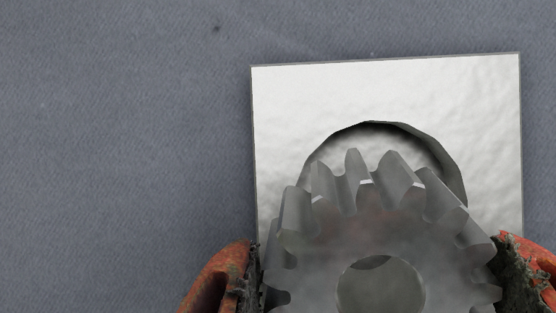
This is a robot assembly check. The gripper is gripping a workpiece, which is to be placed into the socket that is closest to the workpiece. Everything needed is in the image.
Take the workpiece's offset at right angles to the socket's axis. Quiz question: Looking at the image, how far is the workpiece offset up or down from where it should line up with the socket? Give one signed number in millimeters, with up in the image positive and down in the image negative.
-5 mm

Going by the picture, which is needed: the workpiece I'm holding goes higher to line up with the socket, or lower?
higher

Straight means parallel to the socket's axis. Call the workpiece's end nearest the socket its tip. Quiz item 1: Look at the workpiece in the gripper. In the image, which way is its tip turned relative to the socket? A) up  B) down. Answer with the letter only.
A

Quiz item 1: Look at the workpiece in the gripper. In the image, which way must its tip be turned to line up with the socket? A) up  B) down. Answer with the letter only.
B

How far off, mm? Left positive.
5 mm
